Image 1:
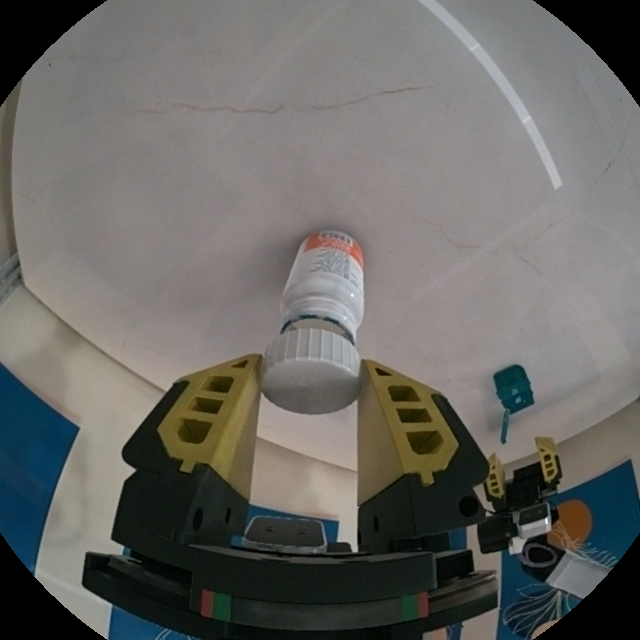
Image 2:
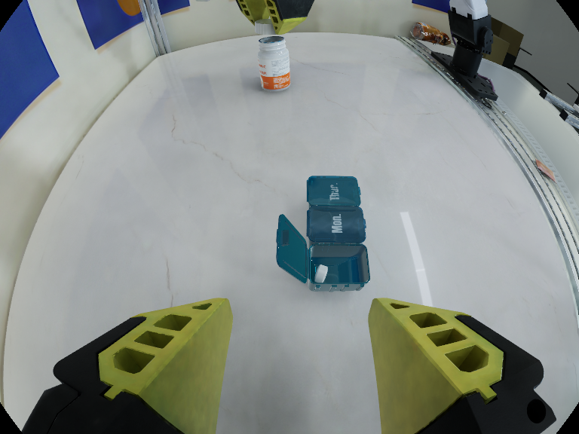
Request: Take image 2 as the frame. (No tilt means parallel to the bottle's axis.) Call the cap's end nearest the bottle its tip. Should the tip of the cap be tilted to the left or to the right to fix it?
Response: The tip should be tilted to the right.

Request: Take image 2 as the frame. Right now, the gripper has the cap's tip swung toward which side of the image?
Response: Left

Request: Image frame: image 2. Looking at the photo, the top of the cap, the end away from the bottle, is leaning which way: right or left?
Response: right

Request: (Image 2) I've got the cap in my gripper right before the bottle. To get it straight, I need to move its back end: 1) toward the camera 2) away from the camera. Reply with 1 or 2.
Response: 2

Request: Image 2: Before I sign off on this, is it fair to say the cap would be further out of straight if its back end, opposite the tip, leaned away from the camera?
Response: No

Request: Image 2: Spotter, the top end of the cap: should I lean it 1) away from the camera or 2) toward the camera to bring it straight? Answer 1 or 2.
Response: 1
